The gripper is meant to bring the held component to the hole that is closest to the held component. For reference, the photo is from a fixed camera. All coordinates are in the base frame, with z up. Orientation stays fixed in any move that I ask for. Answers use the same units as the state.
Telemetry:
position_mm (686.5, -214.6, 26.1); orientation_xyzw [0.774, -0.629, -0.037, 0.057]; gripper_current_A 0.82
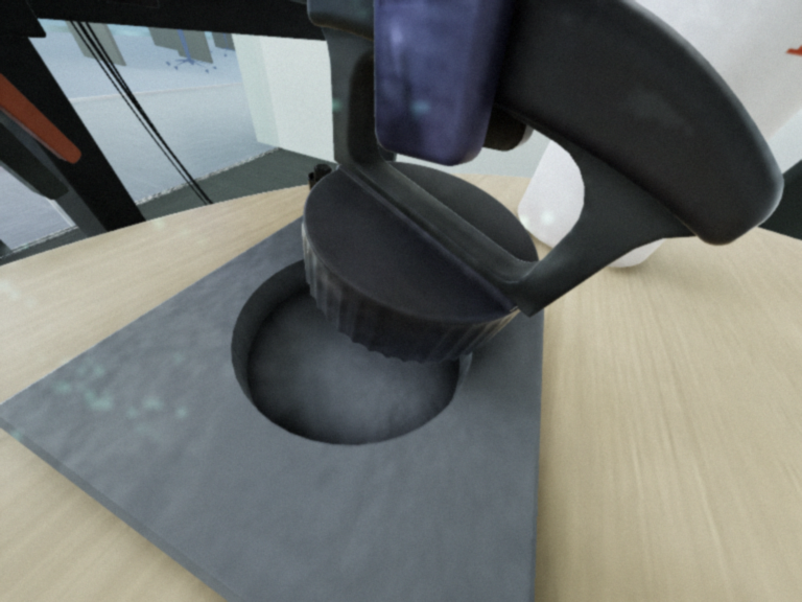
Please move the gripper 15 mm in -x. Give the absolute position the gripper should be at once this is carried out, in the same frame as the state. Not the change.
(671.5, -214.6, 26.1)

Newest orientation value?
[0.774, -0.629, -0.037, 0.057]
